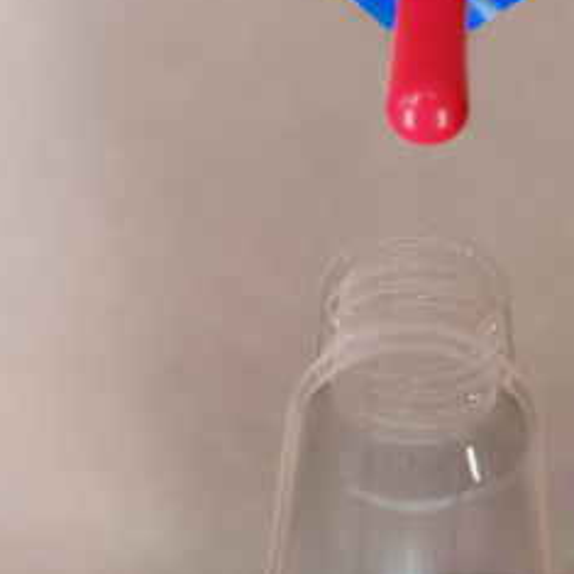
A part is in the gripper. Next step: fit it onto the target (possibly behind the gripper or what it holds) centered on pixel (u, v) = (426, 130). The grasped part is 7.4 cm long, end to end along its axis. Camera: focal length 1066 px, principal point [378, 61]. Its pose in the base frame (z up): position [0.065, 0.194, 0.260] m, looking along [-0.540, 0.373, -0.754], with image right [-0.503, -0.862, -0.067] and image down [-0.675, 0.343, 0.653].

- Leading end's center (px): [415, 295]
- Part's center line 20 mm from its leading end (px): [412, 436]
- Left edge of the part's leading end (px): [318, 291]
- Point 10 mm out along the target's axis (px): [424, 180]
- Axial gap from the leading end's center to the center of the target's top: 34.4 mm
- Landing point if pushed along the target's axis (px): [424, 100]
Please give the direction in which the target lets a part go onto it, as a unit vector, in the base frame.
[0.00, 0.00, -1.00]
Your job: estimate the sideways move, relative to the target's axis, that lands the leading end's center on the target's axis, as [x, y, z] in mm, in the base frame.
[-5.5, 2.8, 0.0]
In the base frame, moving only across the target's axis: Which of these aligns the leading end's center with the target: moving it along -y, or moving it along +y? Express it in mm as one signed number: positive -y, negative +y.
-2.8
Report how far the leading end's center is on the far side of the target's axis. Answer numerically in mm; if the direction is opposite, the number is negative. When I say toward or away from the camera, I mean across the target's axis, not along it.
-6.2
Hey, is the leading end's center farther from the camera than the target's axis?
No
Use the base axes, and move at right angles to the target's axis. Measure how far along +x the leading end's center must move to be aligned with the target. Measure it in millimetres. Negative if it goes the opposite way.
-5.5
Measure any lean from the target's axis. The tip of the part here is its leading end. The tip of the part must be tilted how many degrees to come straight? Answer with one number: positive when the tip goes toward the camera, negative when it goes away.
+7°
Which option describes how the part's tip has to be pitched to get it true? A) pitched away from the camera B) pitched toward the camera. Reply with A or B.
B
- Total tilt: 7°
